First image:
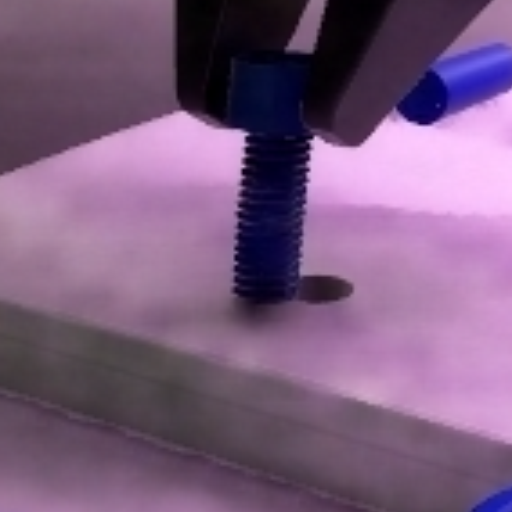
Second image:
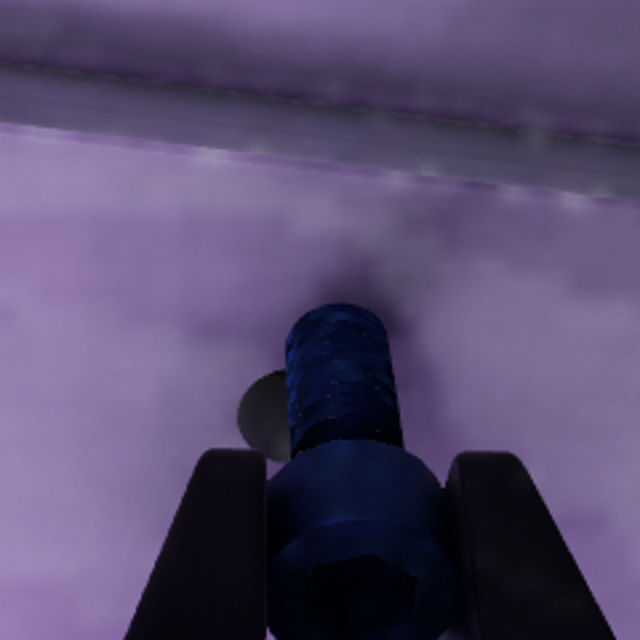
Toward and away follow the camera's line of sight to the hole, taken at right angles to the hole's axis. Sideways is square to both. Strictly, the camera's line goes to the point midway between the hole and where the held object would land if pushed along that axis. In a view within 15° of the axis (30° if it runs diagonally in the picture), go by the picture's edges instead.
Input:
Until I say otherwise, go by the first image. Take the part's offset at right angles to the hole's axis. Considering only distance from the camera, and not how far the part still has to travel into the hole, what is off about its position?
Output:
It is too close to the camera
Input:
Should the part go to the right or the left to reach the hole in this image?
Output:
The right
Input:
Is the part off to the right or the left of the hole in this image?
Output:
The left
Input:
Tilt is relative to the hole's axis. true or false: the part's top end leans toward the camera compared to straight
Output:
false
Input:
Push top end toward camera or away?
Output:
toward
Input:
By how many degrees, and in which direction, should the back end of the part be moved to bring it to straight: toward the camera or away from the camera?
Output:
4°, toward the camera
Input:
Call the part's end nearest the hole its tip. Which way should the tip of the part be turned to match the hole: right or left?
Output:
Right
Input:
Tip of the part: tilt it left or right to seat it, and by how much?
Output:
Right by 2°
